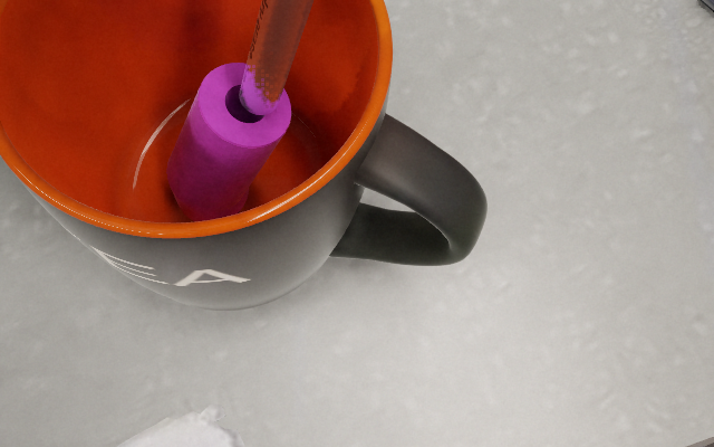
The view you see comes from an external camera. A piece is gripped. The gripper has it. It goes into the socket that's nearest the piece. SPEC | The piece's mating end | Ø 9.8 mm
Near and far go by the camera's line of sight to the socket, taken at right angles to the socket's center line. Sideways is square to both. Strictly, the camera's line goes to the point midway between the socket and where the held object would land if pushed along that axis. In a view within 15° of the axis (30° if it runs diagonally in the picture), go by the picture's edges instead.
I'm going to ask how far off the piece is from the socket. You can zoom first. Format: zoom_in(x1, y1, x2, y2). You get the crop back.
zoom_in(170, 0, 320, 150)
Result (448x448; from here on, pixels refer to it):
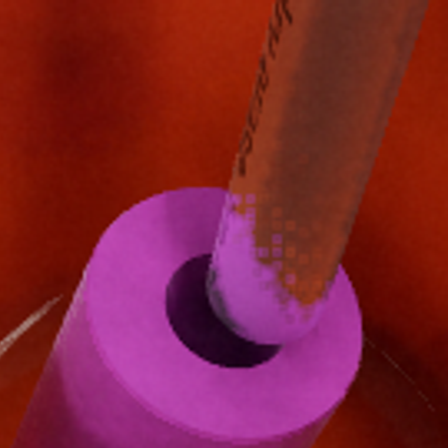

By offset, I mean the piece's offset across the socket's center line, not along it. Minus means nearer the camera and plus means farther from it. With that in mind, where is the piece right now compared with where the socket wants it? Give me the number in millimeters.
+1 mm

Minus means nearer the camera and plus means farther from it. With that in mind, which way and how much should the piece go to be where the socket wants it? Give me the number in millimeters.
-1 mm

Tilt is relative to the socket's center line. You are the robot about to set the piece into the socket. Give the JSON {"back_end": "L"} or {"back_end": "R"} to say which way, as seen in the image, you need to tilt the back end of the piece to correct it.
{"back_end": "R"}

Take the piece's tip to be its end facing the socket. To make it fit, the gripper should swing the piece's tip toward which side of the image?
Left

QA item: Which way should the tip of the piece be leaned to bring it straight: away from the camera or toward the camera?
The tip should be leaned 6° toward the camera.
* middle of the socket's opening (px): (228, 310)
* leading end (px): (265, 294)
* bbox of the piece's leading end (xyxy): [206, 241, 324, 348]
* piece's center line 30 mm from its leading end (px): (324, 91)
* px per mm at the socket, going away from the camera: 10.2
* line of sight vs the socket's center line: 34°
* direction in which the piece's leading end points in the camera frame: [-0.25, 0.33, 0.91]
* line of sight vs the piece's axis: 29°
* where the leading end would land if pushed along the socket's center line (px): (257, 309)
